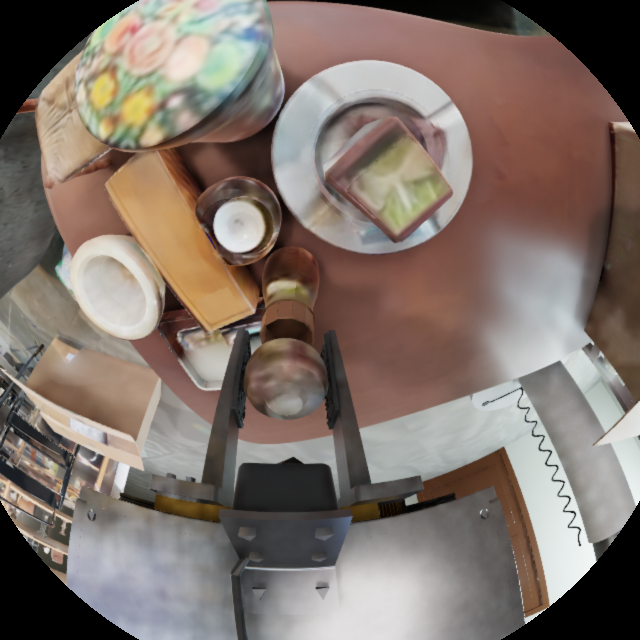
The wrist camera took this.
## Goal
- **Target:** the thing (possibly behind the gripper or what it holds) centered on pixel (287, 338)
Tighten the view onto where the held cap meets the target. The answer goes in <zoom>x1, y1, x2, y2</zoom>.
<zoom>180, 270, 350, 440</zoom>
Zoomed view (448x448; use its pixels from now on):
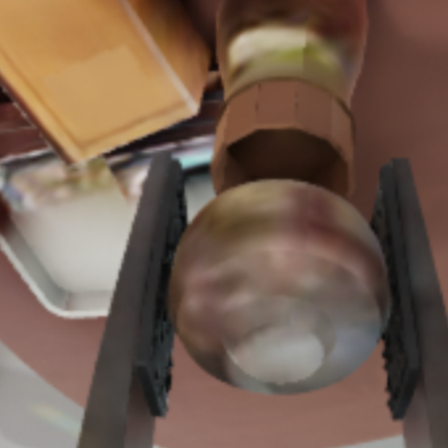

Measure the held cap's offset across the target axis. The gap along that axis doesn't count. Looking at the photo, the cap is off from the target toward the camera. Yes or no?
Yes

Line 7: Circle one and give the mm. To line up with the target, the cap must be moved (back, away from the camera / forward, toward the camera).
Back, away from the camera, 7.8 mm

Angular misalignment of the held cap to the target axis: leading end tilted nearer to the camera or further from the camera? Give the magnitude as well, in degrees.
further, 11°
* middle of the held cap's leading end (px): [279, 262]
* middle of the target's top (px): [282, 180]
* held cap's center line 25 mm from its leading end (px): [279, 350]
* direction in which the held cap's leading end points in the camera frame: [-0.10, -0.46, 0.88]
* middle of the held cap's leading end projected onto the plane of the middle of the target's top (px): [284, 156]
